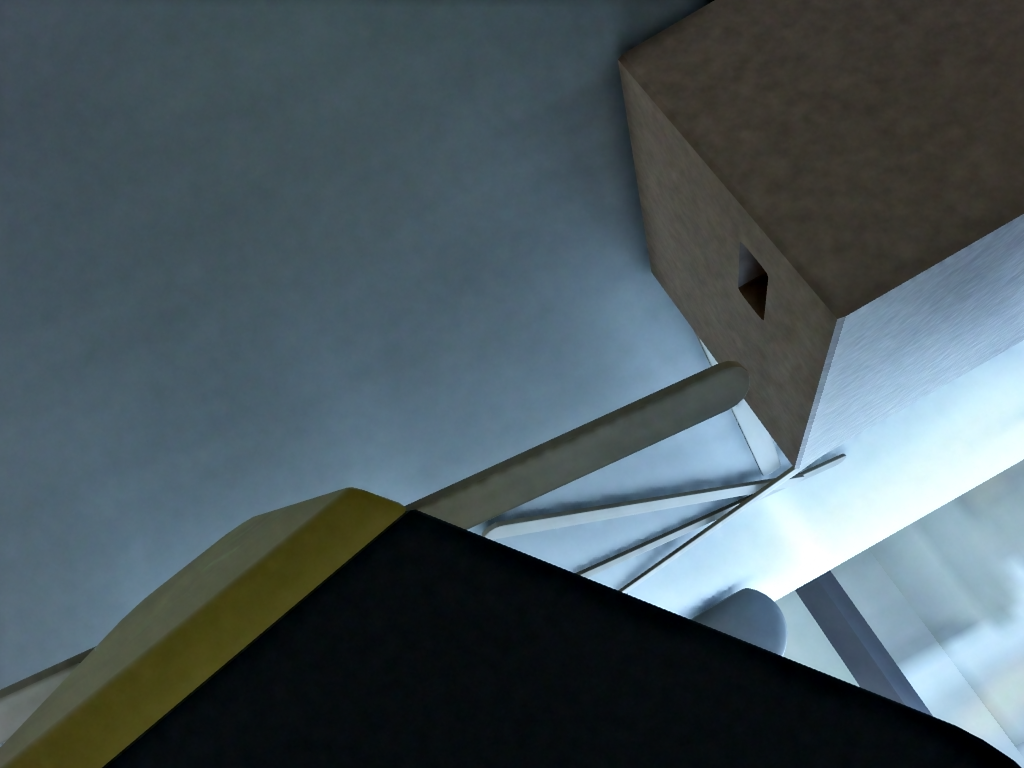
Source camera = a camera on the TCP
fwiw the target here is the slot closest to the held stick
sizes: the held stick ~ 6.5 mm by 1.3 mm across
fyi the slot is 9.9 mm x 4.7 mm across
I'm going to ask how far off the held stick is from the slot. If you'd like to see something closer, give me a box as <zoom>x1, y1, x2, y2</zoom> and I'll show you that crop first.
<zoom>480, 130, 910, 560</zoom>
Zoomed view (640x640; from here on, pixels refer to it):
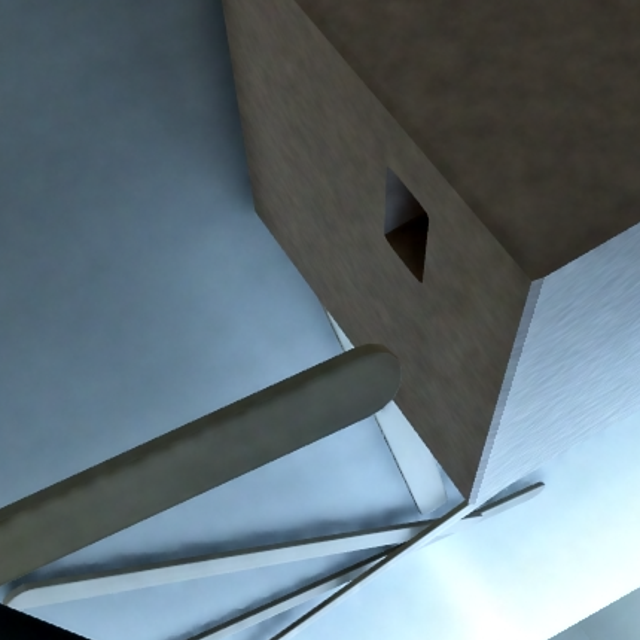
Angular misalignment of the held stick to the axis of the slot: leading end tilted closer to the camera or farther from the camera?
Farther
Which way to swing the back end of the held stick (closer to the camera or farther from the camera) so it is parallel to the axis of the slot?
Farther
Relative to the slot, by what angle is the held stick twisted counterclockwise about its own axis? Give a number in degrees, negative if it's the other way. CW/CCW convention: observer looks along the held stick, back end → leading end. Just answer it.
21.9
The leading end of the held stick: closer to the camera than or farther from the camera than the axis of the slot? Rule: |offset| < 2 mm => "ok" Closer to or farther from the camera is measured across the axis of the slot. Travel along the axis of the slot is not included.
Farther
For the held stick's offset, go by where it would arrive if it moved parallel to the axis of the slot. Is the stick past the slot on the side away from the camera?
Yes
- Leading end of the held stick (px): [398, 366]
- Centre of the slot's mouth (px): [405, 227]
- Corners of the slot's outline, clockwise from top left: [386, 163], [429, 215], [422, 286], [384, 237]
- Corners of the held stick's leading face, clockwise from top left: [391, 333], [400, 343], [406, 397], [396, 387]
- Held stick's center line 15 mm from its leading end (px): [214, 450]
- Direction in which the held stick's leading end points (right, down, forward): [0.91, -0.41, 0.06]
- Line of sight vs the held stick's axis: 71.3°
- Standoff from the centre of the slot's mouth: 3.2 mm
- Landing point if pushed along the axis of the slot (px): [436, 344]
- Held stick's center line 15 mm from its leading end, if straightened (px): [221, 468]
